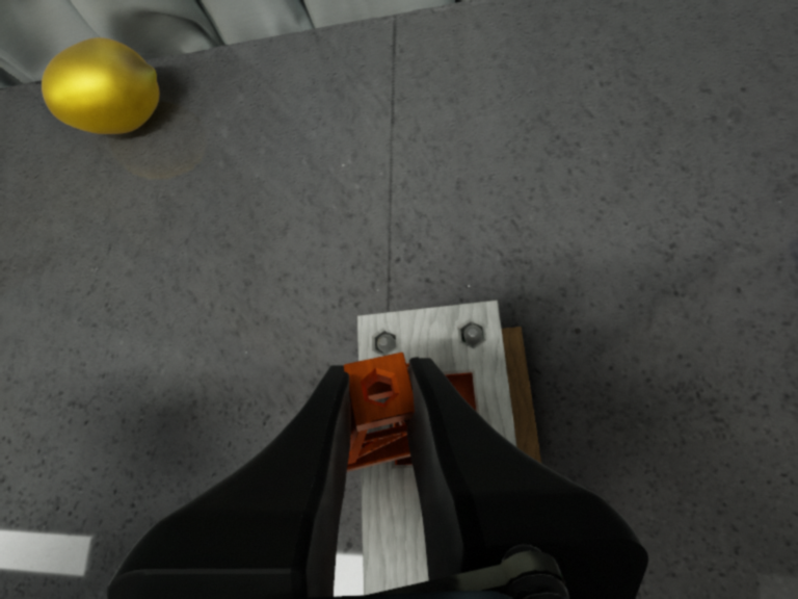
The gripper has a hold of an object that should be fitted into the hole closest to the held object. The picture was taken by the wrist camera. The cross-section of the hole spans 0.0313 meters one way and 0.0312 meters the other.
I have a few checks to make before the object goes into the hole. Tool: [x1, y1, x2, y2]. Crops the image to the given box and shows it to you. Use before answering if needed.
[220, 250, 510, 540]
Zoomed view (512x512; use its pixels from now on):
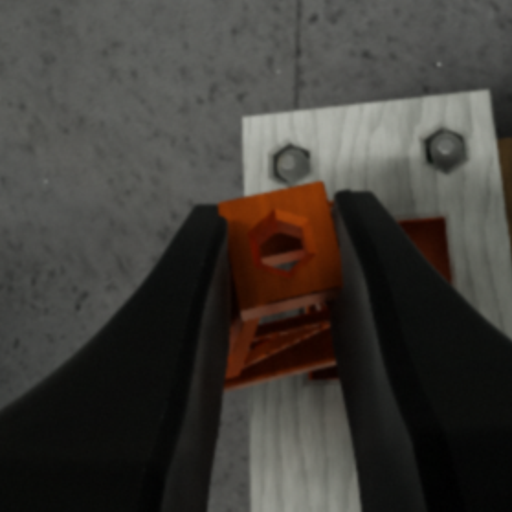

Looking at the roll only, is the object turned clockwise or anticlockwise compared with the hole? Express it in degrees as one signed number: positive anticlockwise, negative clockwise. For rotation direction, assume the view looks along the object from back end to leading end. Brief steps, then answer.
Across its leading end, its midline runs from (206, 314) to (352, 280)
Matched to the hole, that would run from (205, 299) to (355, 294)
So it's rolled about 11° anticlockwise
=> 11

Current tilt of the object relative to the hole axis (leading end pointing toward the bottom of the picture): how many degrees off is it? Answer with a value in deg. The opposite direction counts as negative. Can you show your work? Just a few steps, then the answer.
Leading end at (280, 297)
30 mm back along its center line: (281, 260)
If it were straight, that would be at (235, 288)
The difference has a component of 28.1 px toward the top of the picture
At about 6.25 px/mm, that's 28.1 / 6.25 = 4.5 mm
Its back end leans asin(4.5 / 30) = 9° that way, so its leading end points toward the bottom of the picture
=> 9

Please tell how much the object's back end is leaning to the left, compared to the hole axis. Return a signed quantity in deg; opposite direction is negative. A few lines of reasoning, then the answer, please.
Leading end at (280, 297)
30 mm back along its center line: (281, 260)
If it were straight, that would be at (235, 288)
The difference has a component of 43.6 px to the right
At about 5.87 px/mm, that's 43.6 / 5.87 = 7.4 mm
Its back end leans asin(7.4 / 30) = 14° that way, so its leading end points to the left
=> -14

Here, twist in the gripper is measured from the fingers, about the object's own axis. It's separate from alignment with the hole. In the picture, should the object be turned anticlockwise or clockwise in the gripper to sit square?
clockwise

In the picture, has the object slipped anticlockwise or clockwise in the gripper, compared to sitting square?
anticlockwise

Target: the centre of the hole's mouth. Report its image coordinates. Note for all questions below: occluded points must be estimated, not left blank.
(376, 297)

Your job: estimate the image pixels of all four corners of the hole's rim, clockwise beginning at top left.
(297, 225), (446, 213), (464, 376), (304, 383)

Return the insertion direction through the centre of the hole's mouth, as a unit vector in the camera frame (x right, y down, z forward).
[0.20, 0.30, 0.93]

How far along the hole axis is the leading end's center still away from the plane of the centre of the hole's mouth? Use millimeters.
Unclear when looking along the axis: probably 1 to 18 mm. A look from the side would settle it.

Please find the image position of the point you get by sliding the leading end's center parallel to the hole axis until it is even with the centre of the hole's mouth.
(290, 299)

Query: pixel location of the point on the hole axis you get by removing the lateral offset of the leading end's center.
(371, 295)
